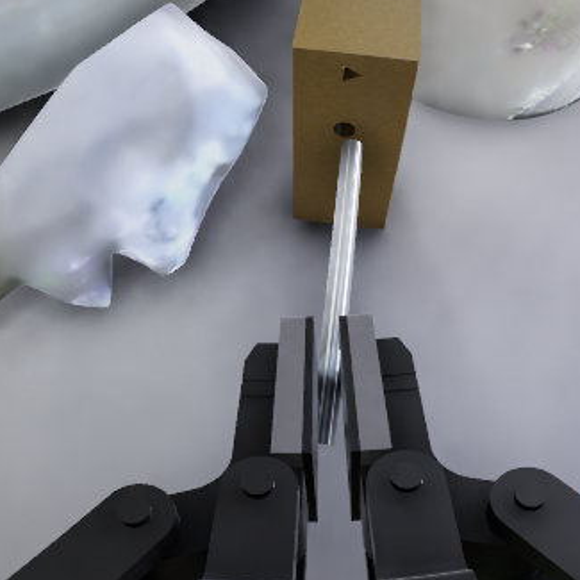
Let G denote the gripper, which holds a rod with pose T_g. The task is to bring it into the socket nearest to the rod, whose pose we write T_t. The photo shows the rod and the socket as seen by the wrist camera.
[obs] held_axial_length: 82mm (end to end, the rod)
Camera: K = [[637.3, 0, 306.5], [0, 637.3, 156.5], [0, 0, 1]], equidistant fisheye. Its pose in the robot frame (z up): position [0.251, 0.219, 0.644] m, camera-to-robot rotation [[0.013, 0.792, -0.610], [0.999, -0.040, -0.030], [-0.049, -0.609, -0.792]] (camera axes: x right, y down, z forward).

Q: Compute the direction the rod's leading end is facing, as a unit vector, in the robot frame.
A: [-0.99, 0.13, 0.00]
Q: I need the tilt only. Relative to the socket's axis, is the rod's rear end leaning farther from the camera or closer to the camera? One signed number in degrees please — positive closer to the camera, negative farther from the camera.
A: 0
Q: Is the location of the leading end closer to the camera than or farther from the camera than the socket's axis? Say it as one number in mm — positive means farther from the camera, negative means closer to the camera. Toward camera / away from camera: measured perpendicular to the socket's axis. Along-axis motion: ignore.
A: +2.0
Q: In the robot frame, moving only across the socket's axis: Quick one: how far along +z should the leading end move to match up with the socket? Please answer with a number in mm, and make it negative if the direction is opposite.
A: +2.2
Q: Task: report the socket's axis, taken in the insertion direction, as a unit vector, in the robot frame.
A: [-0.99, 0.14, 0.00]
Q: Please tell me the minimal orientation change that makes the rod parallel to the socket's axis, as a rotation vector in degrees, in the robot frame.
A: [0, 0, -1]
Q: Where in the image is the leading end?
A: (352, 146)
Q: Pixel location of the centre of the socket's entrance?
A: (344, 129)
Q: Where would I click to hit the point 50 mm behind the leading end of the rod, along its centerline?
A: (335, 313)
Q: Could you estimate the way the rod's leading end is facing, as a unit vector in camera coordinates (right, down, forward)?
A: [0.11, -0.79, 0.60]
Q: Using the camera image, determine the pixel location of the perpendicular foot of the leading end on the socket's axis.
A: (343, 140)
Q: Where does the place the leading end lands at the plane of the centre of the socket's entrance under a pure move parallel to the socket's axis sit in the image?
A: (353, 135)
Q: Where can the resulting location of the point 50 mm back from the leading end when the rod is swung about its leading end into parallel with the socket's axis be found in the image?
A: (332, 313)
